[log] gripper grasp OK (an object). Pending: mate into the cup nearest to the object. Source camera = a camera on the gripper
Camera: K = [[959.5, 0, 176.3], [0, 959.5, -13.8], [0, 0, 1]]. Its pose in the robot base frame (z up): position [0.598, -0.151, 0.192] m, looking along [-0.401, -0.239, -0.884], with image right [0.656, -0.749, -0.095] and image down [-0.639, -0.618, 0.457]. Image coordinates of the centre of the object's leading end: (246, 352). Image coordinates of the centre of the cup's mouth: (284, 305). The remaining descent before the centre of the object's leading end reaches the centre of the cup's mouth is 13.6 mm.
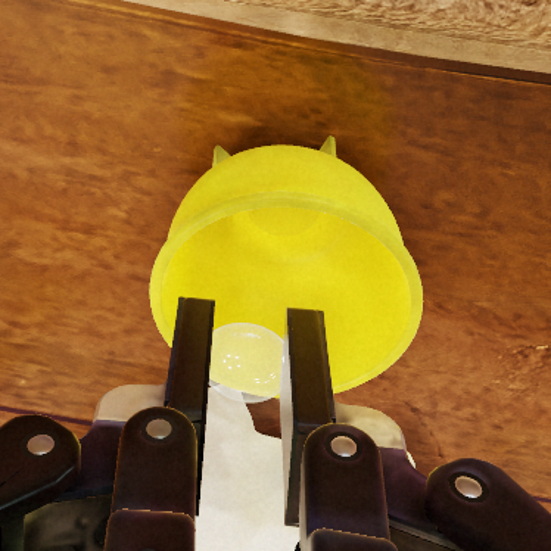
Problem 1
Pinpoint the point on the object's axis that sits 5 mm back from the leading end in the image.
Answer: (245, 370)
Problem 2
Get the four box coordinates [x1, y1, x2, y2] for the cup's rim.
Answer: [160, 208, 410, 391]
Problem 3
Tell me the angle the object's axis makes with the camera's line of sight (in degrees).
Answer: 45.3°
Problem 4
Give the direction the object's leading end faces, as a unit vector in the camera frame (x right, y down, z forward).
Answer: [0.09, -0.41, 0.91]
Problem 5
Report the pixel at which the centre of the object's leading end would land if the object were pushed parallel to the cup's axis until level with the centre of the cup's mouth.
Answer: (247, 303)
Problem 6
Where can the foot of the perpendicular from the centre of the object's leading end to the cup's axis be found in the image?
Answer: (284, 354)
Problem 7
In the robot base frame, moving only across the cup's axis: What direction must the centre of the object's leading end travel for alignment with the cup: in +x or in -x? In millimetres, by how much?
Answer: +x, 5.3 mm
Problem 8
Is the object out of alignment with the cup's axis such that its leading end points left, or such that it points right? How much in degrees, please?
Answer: Left, 0.6°
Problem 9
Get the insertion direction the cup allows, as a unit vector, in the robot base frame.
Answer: [0.00, 0.00, -1.00]
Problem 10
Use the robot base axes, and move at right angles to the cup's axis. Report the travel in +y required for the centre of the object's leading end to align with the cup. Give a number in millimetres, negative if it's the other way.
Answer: -6.0
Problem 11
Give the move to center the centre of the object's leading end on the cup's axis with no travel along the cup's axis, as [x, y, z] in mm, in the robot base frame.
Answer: [5.3, -6.0, 0.0]
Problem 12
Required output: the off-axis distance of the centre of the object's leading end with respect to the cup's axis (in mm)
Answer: 8.0 mm
